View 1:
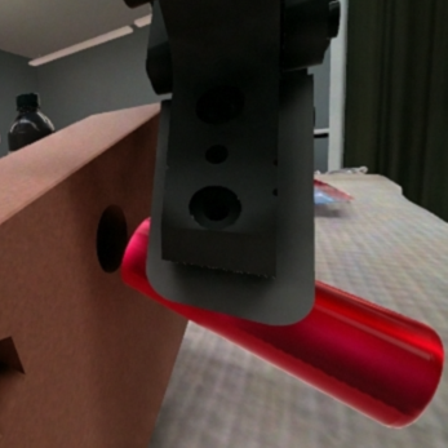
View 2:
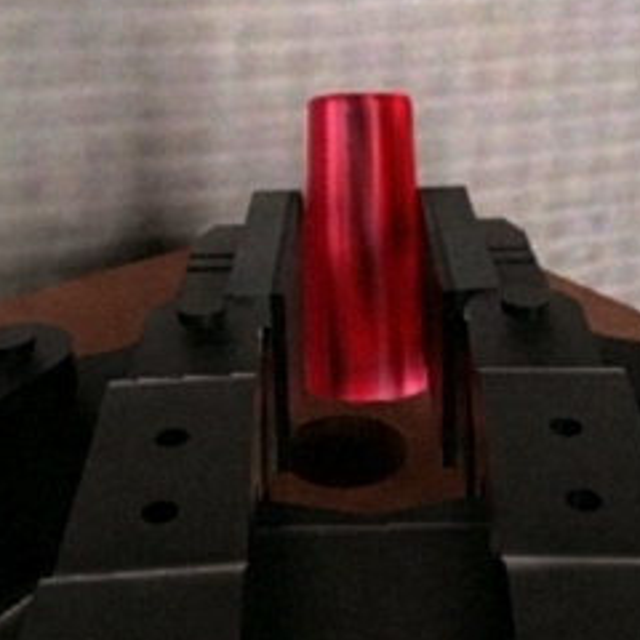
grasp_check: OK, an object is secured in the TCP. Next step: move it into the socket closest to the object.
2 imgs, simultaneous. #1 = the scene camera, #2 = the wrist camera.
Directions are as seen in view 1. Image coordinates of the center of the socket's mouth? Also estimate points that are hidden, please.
(113, 238)
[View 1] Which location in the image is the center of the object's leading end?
(140, 249)
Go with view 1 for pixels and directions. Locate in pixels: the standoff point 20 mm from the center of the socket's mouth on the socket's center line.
(199, 248)
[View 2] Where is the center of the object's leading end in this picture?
(366, 386)
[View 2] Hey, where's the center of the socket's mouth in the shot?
(344, 449)
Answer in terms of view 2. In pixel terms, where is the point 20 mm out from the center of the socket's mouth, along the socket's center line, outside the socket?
(343, 319)
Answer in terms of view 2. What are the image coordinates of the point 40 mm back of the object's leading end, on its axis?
(358, 103)
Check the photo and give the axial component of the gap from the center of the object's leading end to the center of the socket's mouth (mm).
8.6 mm
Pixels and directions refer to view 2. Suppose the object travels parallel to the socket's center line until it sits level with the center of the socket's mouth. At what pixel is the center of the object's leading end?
(366, 440)
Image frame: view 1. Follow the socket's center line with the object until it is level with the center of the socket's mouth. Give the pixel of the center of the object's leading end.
(106, 245)
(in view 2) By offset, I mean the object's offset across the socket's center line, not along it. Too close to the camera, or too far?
Too far.
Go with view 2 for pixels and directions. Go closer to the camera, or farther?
Closer.
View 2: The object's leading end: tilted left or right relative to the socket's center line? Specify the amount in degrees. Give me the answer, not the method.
Right, 1.4°
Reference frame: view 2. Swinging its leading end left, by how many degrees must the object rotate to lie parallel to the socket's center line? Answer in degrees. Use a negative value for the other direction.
1.4
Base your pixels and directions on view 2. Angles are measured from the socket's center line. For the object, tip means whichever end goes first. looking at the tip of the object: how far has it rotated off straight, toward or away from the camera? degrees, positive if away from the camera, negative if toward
-17.6°
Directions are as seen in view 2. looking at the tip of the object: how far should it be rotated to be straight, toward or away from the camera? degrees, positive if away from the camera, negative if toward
+17.6°
